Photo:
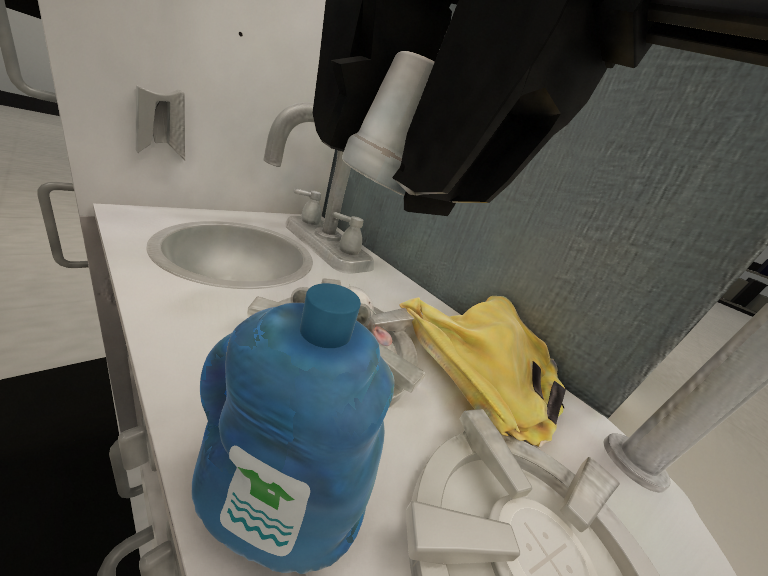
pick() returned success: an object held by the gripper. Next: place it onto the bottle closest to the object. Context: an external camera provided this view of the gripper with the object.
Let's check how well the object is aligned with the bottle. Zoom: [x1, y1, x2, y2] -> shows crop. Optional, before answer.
[190, 60, 480, 350]
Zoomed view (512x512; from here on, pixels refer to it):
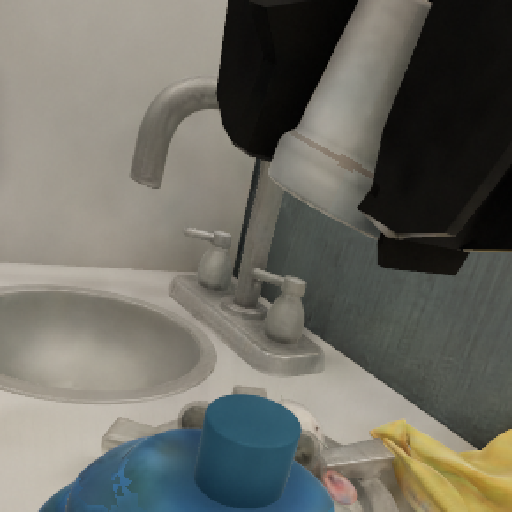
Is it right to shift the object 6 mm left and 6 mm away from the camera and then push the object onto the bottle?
Not yet. That move goes the wrong way. Swing the object's upper end 9° left, pivoting on its lower end. Shift the object 6 mm left and 6 mm toward the camera. Then slide it straight on.
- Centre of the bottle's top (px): [255, 417]
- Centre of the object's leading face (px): [349, 215]
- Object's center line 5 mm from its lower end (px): [365, 180]
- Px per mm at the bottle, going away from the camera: 3.3
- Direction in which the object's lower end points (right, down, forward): [-0.43, 0.81, 0.41]
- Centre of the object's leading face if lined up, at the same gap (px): [308, 208]
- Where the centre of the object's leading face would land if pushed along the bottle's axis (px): [293, 409]
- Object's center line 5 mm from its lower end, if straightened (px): [360, 178]
